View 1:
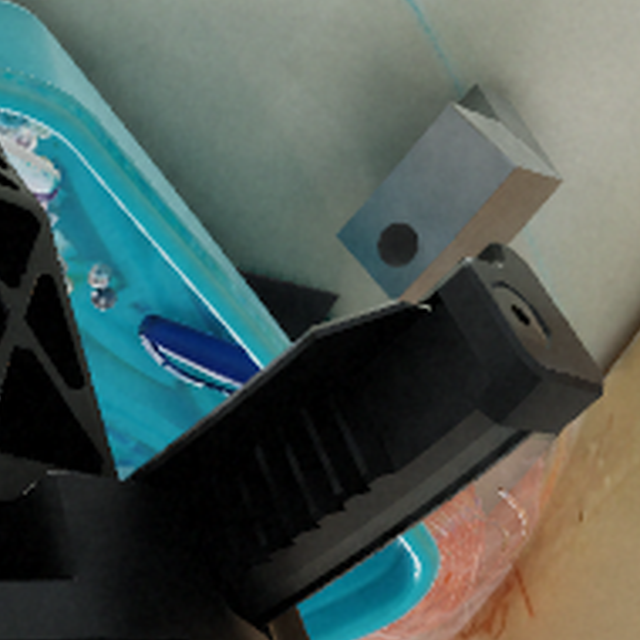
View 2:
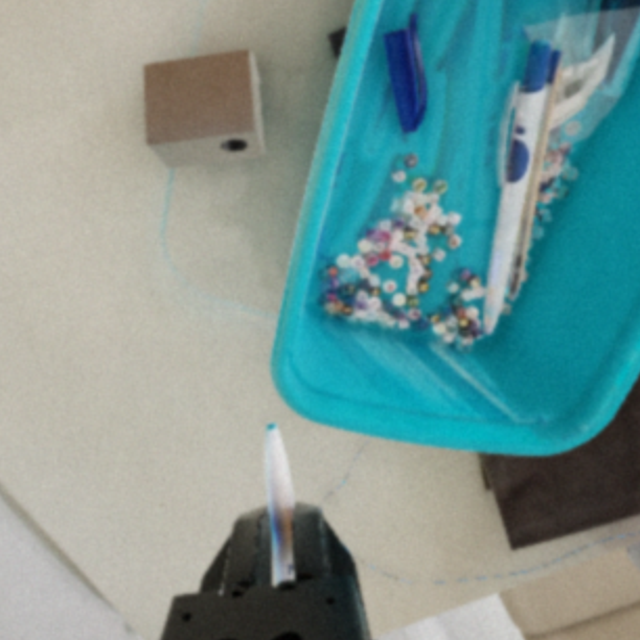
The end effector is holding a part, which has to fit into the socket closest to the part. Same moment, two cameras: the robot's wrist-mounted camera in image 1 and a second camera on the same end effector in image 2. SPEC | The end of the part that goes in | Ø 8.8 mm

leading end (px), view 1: [54, 182]
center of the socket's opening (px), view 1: [397, 244]
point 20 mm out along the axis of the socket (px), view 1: [354, 238]
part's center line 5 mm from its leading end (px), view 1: [28, 172]
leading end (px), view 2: [271, 423]
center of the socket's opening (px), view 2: [234, 145]
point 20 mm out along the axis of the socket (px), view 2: [237, 196]
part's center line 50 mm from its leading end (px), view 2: [287, 566]
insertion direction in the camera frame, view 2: [-0.09, -0.98, 0.20]
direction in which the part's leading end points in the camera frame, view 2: [-0.11, -0.99, -0.03]
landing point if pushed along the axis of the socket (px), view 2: [250, 152]
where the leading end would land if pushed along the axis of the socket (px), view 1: [364, 238]

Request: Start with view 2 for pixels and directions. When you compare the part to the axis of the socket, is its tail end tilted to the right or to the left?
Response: right

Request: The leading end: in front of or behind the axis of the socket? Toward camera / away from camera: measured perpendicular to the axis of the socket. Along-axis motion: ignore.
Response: behind

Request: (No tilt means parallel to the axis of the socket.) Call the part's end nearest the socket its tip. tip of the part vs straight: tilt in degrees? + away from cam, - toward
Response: -13°

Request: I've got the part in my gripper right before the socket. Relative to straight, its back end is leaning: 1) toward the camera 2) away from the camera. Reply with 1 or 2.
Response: 2

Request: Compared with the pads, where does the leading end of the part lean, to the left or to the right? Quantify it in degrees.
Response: 0 degrees
